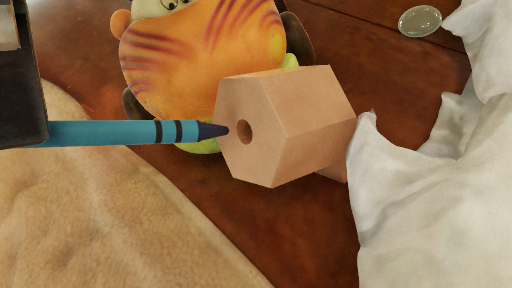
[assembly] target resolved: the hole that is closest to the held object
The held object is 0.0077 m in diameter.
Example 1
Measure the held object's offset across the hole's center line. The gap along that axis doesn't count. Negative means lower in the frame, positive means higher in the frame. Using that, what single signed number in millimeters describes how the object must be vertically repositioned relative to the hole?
-1.9 mm
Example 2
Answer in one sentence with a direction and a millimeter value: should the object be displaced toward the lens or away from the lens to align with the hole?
It should be displaced 6.0 mm toward the lens.
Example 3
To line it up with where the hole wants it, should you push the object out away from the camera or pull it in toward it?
Pull in
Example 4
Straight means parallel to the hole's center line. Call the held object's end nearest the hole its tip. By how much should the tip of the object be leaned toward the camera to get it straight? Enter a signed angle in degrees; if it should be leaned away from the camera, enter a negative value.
-8.9°
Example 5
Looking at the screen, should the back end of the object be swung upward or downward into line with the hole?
downward
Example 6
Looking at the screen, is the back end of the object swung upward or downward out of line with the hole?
upward
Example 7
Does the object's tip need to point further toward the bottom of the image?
No
